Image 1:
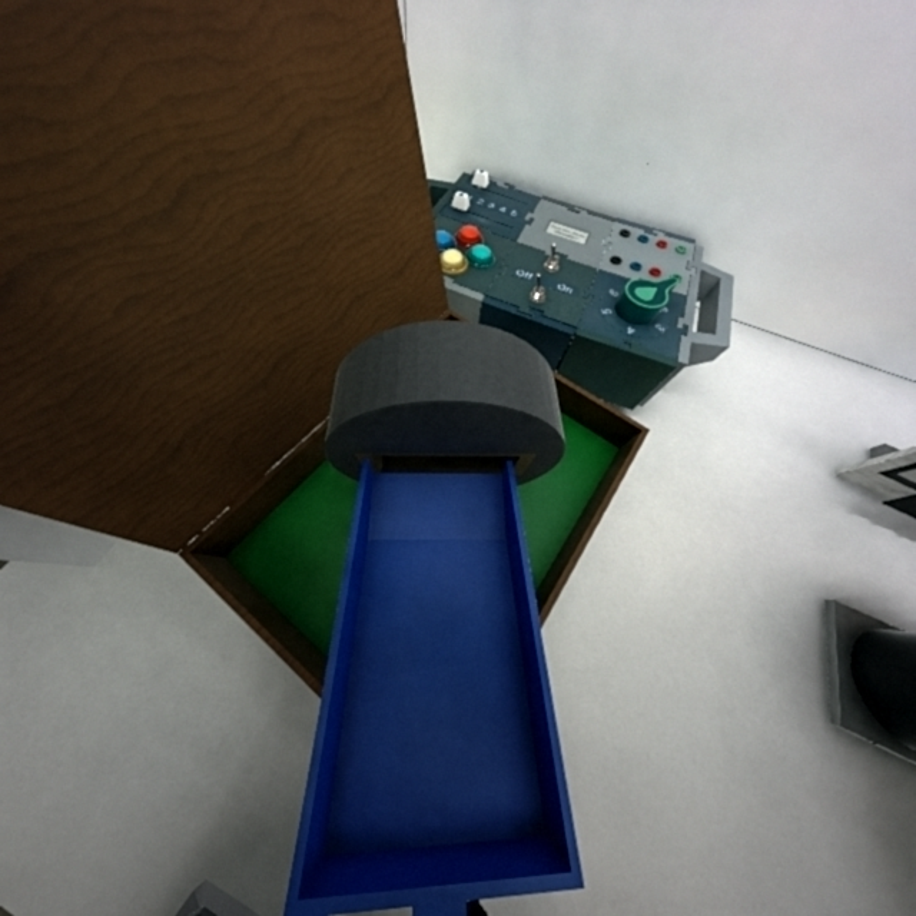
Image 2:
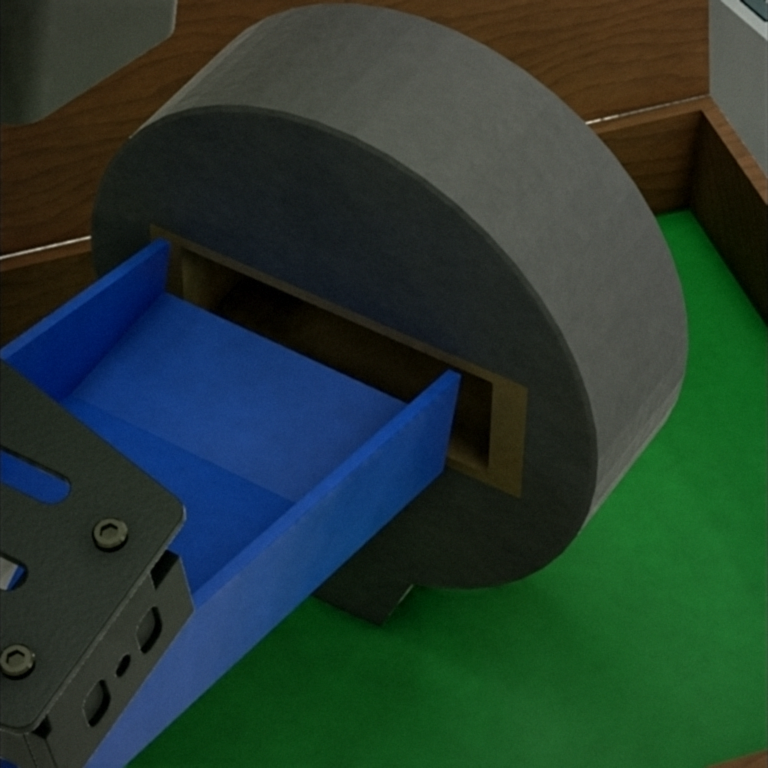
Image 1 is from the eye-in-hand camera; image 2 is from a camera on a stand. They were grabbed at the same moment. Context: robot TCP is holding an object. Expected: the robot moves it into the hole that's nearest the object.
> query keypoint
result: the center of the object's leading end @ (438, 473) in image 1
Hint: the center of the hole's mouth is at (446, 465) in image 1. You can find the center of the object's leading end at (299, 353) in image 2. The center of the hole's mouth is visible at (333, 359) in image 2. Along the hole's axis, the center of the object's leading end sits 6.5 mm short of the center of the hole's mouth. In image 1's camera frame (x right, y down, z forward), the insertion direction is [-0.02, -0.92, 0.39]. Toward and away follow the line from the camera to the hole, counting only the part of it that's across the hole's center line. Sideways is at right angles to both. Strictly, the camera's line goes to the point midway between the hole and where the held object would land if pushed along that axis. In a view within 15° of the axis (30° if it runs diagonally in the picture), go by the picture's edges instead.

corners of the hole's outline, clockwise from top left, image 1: (371, 455), (520, 456), (509, 474), (381, 473)
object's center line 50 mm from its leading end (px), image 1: (438, 564)
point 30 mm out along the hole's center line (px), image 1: (446, 516)
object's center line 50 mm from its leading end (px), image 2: (172, 455)
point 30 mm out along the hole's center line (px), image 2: (258, 442)
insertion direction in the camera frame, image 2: [0.53, -0.60, 0.61]
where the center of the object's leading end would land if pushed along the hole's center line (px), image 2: (315, 335)
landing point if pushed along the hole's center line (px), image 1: (438, 462)

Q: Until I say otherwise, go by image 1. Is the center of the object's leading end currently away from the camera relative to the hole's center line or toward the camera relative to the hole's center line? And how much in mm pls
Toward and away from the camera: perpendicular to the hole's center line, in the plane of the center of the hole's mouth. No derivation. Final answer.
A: toward, 5.1 mm

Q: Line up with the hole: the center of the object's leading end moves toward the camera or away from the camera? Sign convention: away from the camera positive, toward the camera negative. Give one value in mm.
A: 5.1

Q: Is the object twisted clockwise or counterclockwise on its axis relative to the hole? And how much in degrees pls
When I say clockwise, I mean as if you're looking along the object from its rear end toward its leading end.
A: clockwise, 1°

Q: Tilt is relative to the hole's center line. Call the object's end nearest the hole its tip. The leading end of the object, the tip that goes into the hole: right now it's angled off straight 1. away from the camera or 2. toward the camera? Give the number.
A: 1

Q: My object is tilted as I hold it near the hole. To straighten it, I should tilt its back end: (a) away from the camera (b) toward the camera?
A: a

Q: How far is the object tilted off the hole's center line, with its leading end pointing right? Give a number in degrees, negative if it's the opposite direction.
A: 0
